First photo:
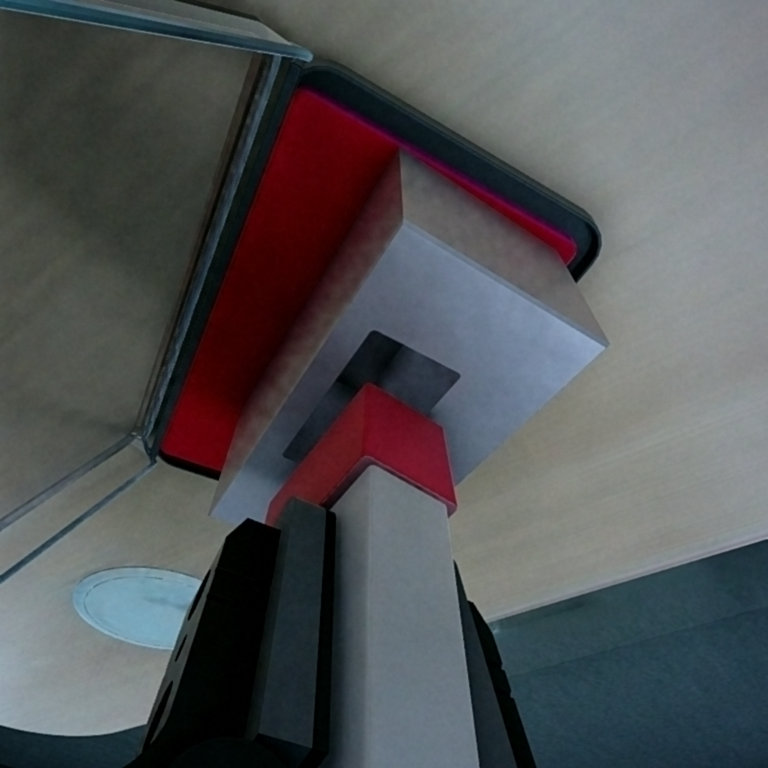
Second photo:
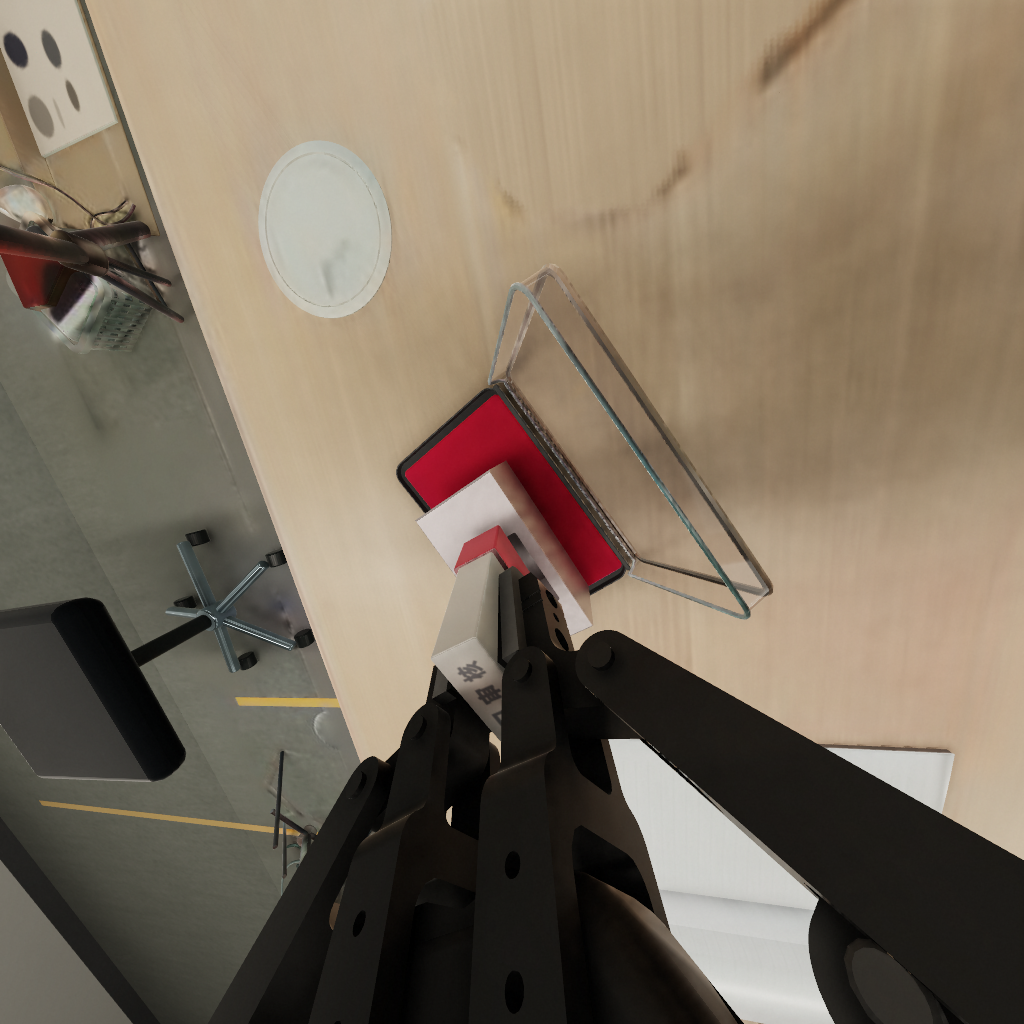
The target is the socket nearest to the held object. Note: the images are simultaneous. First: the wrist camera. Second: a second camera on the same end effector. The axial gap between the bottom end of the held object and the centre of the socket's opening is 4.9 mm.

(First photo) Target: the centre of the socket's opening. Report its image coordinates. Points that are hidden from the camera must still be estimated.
(365, 418)
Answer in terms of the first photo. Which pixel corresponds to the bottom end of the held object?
(352, 467)
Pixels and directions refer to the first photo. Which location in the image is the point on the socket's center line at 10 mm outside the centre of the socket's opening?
(363, 455)
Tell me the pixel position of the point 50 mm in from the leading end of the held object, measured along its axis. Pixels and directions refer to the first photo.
(335, 731)
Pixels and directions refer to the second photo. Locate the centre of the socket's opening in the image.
(520, 575)
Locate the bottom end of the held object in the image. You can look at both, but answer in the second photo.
(502, 566)
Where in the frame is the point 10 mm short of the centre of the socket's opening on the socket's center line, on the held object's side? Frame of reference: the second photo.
(516, 586)
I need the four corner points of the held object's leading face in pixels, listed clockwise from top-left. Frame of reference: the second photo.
(462, 543), (498, 524), (540, 589), (506, 605)
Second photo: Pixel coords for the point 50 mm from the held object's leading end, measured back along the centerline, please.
(493, 652)
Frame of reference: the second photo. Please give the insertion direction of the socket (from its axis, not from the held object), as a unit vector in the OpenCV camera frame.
[0.17, -0.26, 0.95]
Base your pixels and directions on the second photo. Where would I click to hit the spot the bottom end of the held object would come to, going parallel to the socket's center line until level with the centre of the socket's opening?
(504, 562)
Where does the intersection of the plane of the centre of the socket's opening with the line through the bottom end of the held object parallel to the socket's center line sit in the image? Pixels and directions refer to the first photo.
(353, 450)
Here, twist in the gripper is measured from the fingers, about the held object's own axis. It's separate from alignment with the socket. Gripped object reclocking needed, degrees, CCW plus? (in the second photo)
+7°
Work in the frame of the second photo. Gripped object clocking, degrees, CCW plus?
-7°
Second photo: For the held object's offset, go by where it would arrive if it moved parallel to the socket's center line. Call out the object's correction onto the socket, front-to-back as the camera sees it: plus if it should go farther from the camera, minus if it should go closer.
+3.4 mm
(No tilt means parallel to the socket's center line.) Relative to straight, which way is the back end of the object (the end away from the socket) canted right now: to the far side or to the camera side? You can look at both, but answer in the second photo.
Far side
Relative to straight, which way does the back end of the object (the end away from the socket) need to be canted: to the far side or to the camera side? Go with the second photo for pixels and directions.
Camera side
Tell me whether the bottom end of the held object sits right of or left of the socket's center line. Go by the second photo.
left
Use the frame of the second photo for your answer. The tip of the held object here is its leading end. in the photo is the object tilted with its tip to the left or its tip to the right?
left
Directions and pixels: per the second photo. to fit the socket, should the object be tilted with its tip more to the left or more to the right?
right
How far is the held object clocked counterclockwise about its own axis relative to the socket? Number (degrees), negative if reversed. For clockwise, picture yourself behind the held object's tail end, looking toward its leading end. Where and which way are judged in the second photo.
-4
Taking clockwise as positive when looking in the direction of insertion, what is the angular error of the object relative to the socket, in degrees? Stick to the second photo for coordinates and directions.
4°
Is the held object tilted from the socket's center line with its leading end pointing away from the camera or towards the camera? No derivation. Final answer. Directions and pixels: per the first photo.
away
